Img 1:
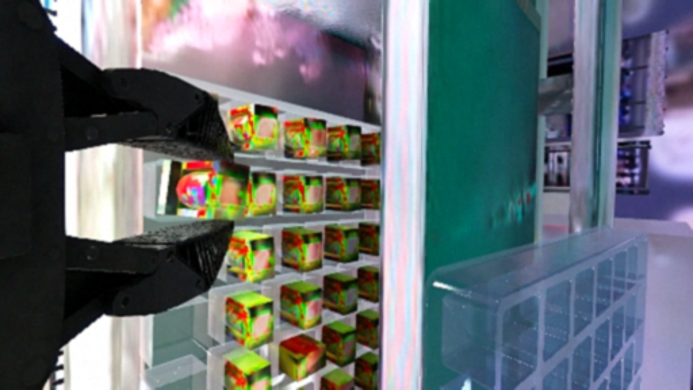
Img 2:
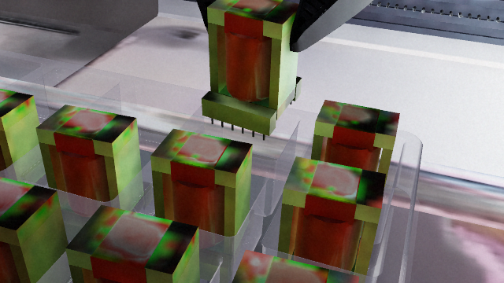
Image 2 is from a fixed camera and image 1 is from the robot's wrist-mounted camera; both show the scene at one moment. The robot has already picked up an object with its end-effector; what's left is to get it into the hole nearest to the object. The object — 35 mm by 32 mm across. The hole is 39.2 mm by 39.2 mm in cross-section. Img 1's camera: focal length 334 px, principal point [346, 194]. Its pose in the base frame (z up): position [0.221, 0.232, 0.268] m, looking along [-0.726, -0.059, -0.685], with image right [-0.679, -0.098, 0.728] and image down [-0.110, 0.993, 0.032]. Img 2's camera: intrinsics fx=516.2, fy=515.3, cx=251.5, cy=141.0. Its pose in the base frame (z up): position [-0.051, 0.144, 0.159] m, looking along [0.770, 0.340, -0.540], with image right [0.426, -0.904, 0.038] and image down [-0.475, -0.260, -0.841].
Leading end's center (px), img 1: [184, 190]
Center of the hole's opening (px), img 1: [188, 191]
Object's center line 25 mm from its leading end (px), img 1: [206, 190]
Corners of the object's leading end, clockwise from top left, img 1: [162, 166], [209, 174], [204, 212], [157, 208]
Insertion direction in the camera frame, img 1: [-0.73, -0.03, 0.69]
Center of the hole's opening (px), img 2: [247, 128]
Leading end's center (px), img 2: [252, 113]
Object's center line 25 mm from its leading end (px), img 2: [253, 65]
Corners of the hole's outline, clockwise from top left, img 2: [223, 100], [302, 116], [277, 161], [188, 141]
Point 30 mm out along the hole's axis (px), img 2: [250, 67]
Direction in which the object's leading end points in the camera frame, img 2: [-0.02, 0.78, 0.63]
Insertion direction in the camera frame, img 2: [-0.04, 0.84, 0.54]
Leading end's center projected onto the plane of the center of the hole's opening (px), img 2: [252, 124]
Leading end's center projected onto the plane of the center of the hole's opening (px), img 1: [181, 190]
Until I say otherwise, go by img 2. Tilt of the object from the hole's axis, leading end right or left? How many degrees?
Right, 1°
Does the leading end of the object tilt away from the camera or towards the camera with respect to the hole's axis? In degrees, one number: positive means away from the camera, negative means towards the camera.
+6
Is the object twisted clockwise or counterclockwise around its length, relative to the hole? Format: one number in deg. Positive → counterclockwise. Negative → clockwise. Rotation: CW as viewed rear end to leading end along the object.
-6
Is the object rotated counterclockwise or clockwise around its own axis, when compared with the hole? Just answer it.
Clockwise
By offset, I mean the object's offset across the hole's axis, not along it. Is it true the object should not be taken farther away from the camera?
Yes
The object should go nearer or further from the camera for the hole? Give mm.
Nearer, 4.1 mm.
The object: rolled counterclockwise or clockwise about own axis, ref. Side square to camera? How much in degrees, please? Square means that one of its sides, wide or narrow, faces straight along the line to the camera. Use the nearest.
Clockwise, 25°
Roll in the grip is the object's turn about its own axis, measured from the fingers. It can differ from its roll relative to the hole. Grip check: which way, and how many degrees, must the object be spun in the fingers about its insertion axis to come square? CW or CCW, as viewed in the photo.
CCW 7°
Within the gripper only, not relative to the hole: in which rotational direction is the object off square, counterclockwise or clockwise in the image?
Clockwise
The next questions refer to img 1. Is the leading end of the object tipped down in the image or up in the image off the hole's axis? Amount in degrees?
Down, 1°
